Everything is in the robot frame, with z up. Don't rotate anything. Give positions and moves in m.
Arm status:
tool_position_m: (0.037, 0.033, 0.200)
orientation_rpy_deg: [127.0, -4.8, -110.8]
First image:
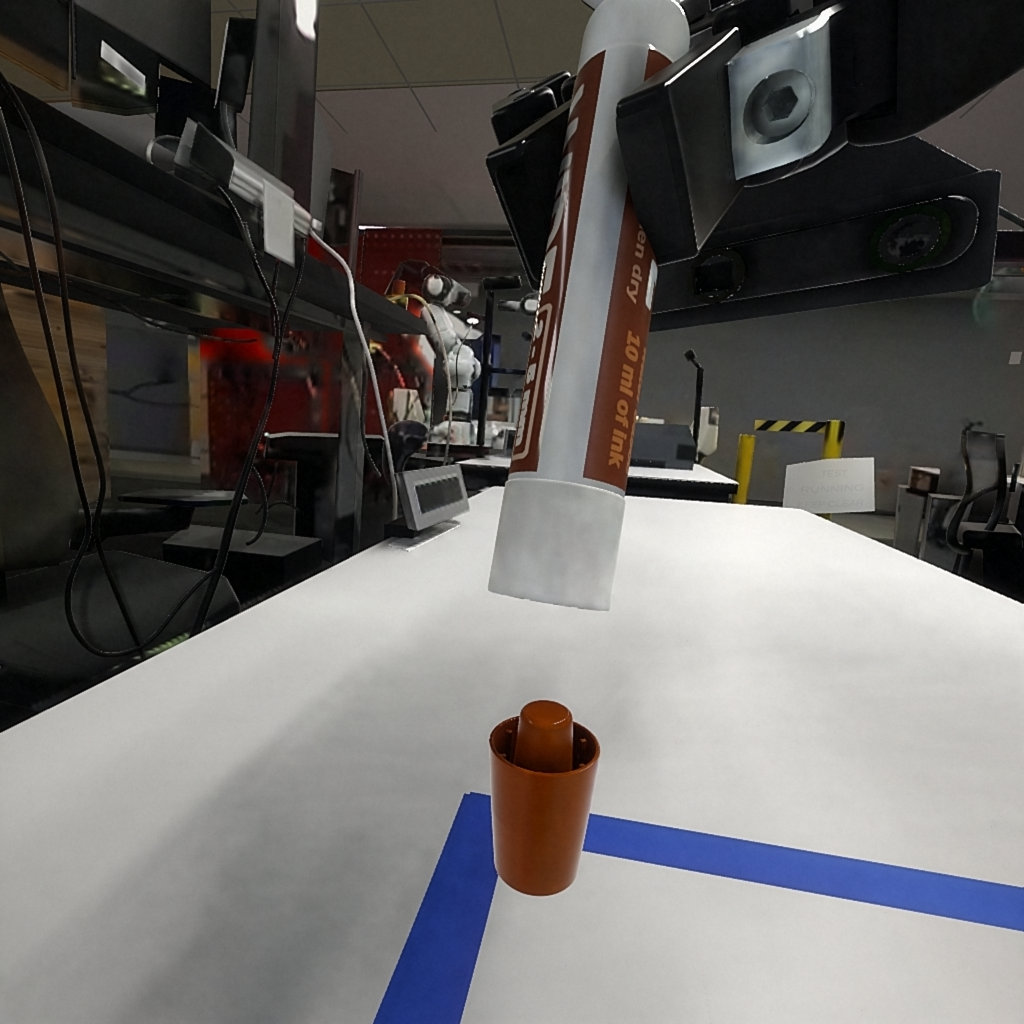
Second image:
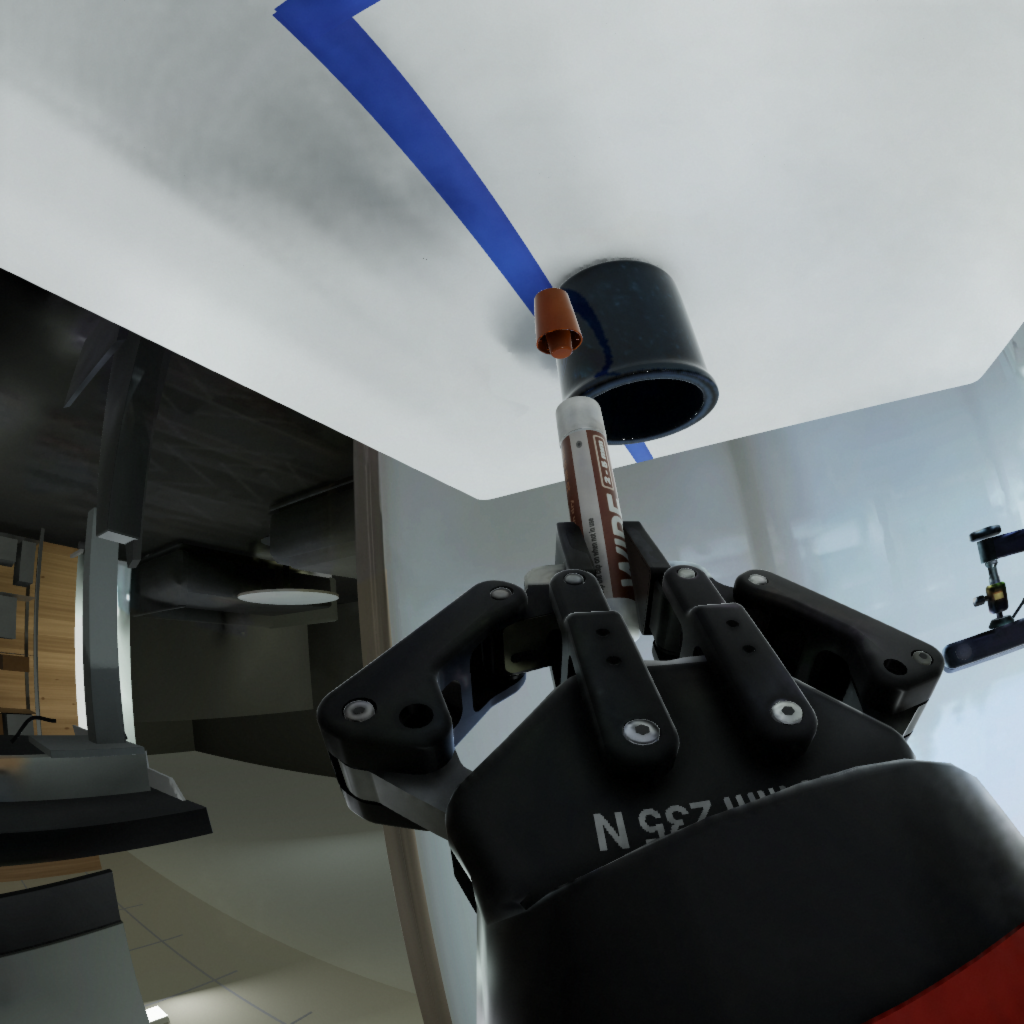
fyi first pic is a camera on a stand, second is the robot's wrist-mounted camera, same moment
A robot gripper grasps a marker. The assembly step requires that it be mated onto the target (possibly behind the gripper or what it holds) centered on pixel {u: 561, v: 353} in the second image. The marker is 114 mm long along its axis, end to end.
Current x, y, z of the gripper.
(0.037, 0.033, 0.200)
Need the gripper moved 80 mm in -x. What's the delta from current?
(-0.080, 0.000, 0.000)
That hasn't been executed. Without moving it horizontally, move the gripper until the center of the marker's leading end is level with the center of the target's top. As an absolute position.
(0.037, 0.033, 0.178)
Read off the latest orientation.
[127.0, -4.8, -110.8]
